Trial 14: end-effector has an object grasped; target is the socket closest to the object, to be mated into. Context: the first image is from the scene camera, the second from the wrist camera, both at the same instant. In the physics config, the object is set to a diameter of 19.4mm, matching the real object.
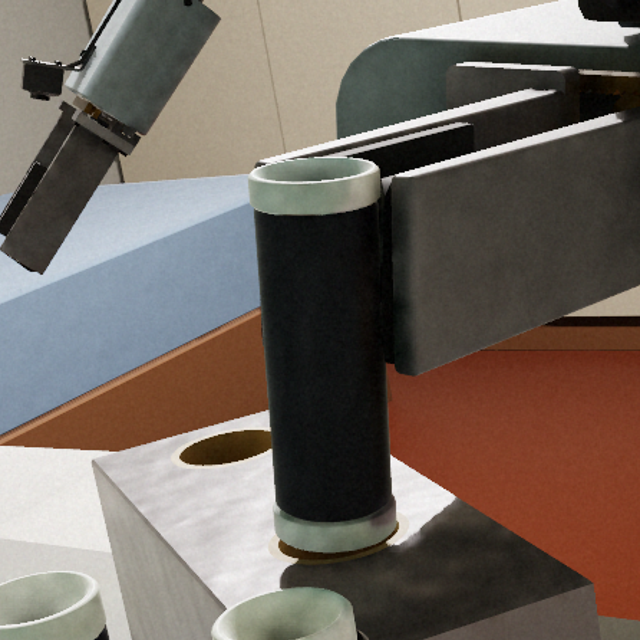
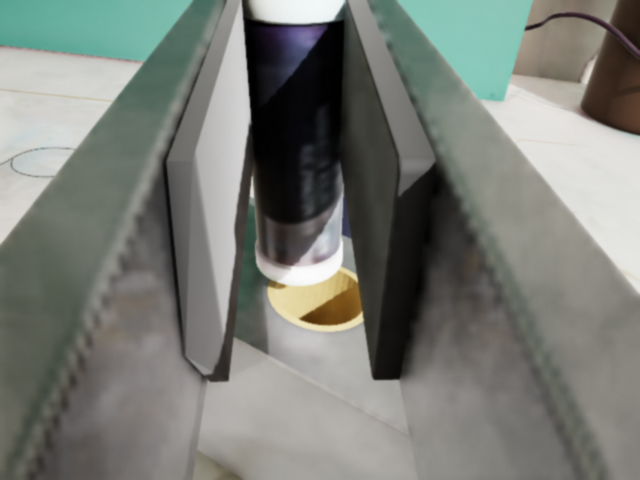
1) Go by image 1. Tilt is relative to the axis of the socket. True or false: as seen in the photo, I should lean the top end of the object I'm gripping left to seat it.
True
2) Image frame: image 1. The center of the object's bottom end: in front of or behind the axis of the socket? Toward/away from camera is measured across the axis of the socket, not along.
In front
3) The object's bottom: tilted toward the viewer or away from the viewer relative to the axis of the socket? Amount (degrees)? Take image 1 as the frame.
Away, 3 deg
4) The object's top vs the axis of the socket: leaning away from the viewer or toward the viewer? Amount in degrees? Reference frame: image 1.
Toward, 3 deg
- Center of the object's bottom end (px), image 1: (335, 527)
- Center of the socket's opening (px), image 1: (338, 534)
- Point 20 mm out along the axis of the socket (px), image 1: (317, 419)
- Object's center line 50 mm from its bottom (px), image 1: (316, 218)
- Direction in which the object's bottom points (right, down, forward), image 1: [0.06, 0.94, 0.34]
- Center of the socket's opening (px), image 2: (320, 293)
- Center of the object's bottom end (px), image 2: (299, 258)
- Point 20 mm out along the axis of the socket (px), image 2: (334, 217)
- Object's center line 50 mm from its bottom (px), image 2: (296, 26)
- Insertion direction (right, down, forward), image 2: [-0.13, 0.82, 0.56]
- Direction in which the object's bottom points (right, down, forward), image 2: [-0.01, 0.80, 0.59]
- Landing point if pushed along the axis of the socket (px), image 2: (297, 273)
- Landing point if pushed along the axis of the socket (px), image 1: (340, 553)
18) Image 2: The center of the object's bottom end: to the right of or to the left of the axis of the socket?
Left
